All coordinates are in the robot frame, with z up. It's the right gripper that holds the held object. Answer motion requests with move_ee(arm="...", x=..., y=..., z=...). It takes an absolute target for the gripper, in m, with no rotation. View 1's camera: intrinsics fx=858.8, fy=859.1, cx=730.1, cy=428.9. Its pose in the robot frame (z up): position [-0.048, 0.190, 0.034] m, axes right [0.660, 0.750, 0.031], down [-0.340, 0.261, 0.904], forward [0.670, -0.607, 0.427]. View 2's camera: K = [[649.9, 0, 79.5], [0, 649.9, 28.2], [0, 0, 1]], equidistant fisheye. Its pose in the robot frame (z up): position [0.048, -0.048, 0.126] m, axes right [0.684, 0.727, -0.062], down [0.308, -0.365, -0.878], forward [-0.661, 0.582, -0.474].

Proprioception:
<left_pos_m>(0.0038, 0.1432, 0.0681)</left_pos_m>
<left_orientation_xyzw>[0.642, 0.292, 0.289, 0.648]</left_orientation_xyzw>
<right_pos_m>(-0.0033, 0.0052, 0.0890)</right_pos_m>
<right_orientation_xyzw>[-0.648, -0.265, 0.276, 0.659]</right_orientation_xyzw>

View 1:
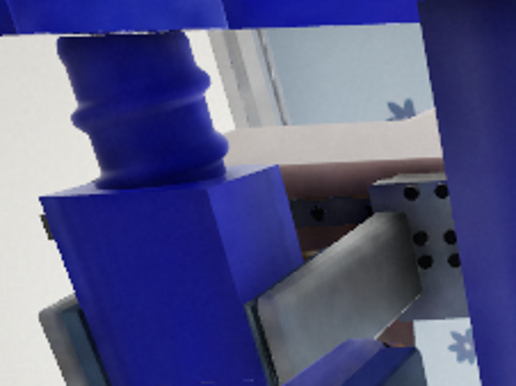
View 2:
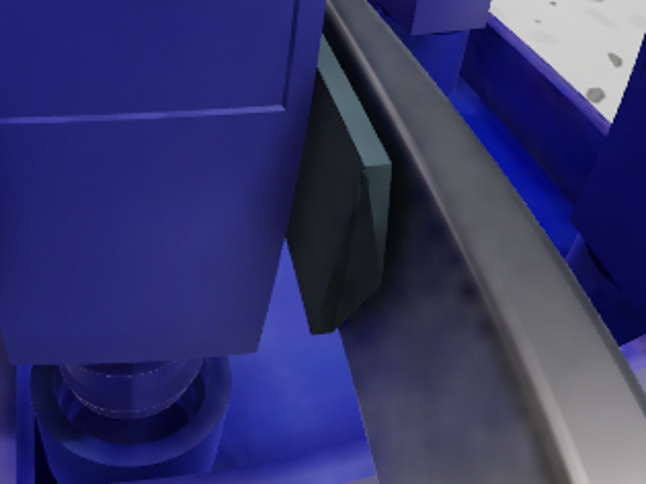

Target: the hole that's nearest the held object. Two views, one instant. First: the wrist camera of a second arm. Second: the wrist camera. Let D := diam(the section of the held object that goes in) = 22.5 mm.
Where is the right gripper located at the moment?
(-0.0033, 0.0052, 0.0890)
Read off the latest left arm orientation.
[0.642, 0.292, 0.289, 0.648]
